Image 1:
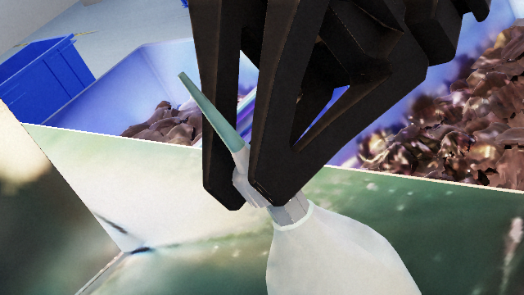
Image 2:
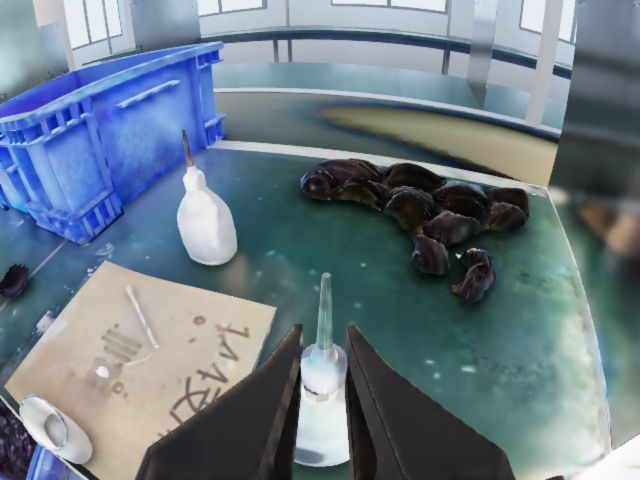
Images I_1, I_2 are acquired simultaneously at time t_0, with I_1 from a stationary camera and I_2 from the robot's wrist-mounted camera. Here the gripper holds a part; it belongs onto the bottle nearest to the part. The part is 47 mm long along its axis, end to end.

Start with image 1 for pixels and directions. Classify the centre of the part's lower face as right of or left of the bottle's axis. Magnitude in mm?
Left, 1.6 mm
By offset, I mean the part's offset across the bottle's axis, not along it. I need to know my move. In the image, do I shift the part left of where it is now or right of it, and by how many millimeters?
Right of it, 1.6 mm
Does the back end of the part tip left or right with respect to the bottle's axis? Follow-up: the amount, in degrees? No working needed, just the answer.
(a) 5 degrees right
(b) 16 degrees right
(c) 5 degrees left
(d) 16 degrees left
c
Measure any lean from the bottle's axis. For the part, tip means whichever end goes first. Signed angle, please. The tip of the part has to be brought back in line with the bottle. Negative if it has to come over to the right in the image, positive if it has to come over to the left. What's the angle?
5°
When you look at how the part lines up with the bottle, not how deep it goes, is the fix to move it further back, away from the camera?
No
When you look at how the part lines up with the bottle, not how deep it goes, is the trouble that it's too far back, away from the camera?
Yes
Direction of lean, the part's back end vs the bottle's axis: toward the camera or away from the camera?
Toward
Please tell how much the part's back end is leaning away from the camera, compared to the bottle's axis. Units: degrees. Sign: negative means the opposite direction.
-4
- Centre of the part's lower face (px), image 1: [270, 188]
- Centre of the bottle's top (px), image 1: [280, 194]
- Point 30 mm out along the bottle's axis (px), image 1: [232, 117]
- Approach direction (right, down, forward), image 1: [0.47, 0.77, 0.44]
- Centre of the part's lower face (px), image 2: [323, 375]
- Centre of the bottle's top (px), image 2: [318, 380]
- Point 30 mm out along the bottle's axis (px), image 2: [316, 335]
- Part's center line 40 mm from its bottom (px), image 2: [325, 293]
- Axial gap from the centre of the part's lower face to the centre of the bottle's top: 3.1 mm
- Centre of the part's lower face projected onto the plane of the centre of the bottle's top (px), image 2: [323, 379]
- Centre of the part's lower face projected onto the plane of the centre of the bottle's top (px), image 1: [275, 196]
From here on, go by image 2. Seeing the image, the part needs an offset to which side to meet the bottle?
The left
